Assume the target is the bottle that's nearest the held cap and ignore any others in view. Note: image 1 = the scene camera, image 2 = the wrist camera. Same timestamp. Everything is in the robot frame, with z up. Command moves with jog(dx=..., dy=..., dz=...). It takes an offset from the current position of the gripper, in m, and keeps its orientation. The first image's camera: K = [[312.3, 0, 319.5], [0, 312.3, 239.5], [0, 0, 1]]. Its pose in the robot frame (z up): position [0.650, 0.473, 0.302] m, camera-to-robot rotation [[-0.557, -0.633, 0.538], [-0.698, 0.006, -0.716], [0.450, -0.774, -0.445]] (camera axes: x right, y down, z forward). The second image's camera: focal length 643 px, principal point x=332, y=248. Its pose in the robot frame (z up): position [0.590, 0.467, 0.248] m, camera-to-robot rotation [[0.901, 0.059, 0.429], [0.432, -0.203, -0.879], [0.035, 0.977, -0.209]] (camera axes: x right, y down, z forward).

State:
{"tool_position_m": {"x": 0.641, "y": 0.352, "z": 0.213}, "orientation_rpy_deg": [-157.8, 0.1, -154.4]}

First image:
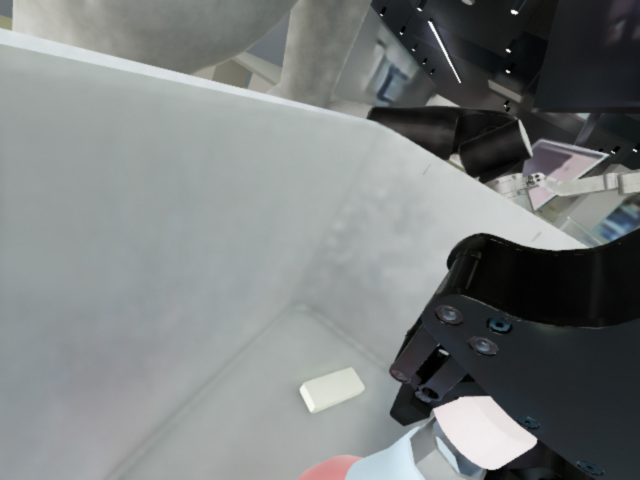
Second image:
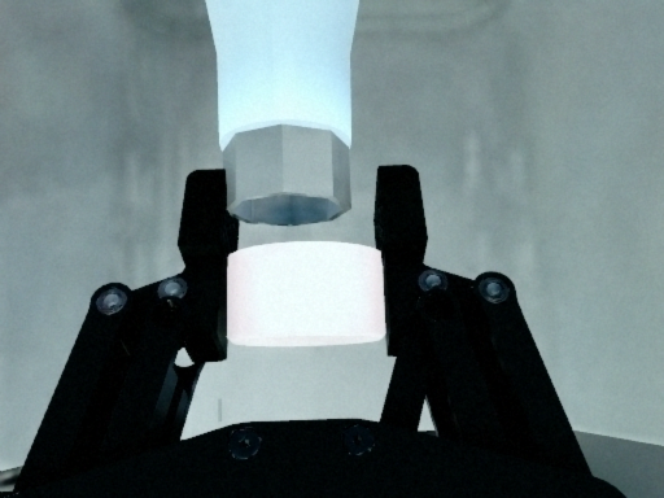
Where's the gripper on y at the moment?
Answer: 0.352

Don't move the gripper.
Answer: jog(dx=0.000, dy=0.000, dz=0.000)

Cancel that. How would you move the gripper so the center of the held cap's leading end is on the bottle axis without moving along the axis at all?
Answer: jog(dx=-0.004, dy=0.001, dz=0.000)

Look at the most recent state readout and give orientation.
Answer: [-157.8, 0.1, -154.4]
